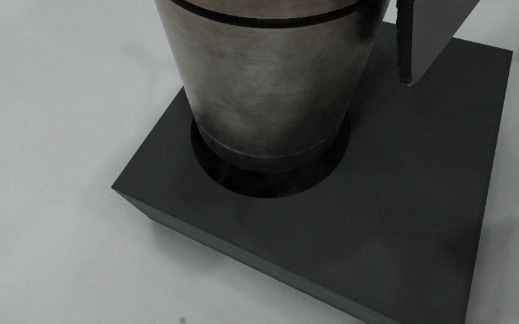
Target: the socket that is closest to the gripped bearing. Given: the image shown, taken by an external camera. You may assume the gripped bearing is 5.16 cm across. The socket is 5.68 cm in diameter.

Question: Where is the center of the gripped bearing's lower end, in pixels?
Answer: x=268, y=107
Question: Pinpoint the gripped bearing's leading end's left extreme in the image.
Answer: x=195, y=111
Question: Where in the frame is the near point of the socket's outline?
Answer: x=276, y=197
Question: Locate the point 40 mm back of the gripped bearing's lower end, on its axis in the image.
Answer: x=270, y=9
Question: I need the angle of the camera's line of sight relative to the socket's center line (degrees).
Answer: 34°
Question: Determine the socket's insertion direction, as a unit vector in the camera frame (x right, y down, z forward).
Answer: [0.08, 0.46, 0.88]
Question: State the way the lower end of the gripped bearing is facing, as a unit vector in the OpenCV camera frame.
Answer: [0.01, 0.44, 0.90]
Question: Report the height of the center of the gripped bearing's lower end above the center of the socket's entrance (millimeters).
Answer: 3.2 mm
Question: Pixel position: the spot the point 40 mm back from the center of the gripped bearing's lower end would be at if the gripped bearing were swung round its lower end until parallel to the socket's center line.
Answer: x=259, y=7
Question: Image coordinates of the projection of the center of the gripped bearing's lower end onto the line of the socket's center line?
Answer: x=268, y=118
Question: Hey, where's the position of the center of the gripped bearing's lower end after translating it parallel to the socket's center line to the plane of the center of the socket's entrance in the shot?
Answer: x=269, y=112
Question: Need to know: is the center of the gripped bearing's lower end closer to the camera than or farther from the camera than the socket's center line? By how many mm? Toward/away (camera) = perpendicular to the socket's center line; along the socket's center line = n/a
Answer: Farther, 4.8 mm
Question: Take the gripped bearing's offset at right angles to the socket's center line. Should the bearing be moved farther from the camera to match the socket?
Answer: No
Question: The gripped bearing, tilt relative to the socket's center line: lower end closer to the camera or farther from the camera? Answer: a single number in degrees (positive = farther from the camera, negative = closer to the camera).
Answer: +2
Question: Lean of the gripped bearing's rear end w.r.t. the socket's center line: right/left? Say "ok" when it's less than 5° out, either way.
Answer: ok
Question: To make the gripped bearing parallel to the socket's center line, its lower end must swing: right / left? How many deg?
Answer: Right, 4°
